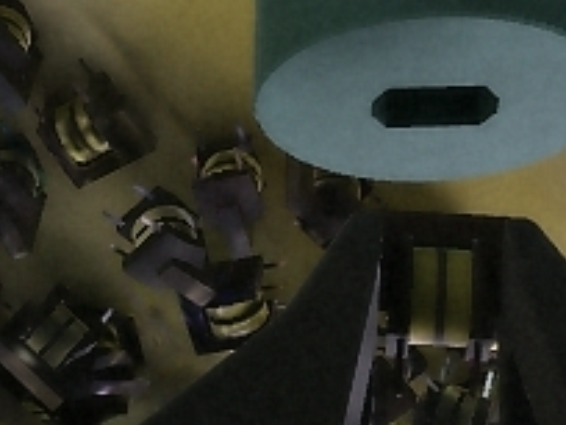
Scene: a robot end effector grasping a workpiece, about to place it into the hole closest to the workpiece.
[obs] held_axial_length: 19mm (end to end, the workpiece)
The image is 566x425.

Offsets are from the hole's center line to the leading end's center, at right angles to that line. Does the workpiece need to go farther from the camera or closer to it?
Farther from the camera, by 5.4 mm.

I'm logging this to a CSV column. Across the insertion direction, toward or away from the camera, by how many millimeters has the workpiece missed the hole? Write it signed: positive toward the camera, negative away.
5.4

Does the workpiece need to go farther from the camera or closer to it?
Farther from the camera, by 5.4 mm.

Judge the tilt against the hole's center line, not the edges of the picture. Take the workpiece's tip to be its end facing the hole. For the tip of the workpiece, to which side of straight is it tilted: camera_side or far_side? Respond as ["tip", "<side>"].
["tip", "camera_side"]

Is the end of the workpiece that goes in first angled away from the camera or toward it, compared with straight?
toward

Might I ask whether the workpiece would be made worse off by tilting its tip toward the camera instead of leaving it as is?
Yes

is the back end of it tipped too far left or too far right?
left

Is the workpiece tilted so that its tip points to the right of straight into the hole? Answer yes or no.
yes

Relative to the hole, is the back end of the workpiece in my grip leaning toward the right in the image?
No
